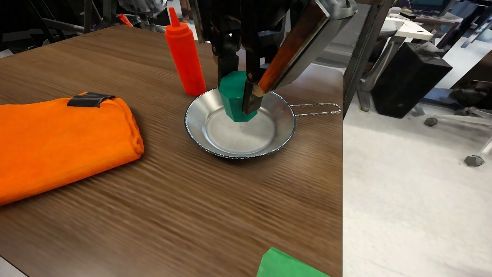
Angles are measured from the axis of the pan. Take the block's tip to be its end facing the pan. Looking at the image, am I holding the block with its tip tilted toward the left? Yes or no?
No

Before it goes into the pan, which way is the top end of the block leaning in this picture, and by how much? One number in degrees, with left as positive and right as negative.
8°

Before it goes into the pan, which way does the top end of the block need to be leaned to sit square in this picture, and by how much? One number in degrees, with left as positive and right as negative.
-8°

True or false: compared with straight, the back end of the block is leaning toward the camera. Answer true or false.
true
